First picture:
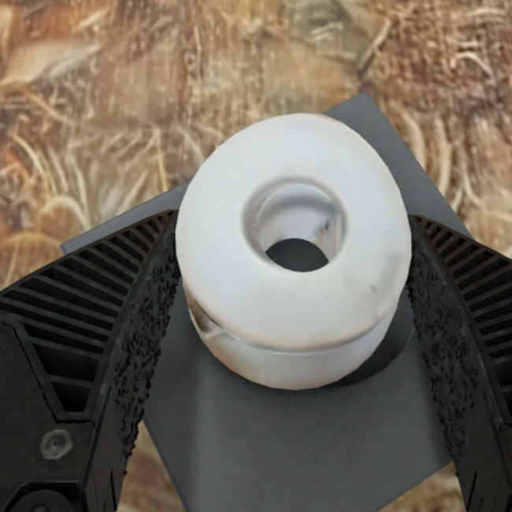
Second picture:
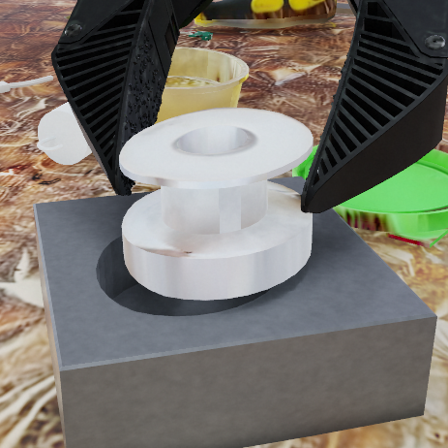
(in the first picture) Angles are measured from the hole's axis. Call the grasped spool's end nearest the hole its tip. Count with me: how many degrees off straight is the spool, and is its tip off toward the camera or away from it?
2 degrees, toward the camera.
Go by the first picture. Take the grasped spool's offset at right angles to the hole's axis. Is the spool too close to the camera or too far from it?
Too close
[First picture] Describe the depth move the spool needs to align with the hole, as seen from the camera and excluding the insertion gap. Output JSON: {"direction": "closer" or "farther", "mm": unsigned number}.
{"direction": "farther", "mm": 2}
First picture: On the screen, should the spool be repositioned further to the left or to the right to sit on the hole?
It should be repositioned further to the right.
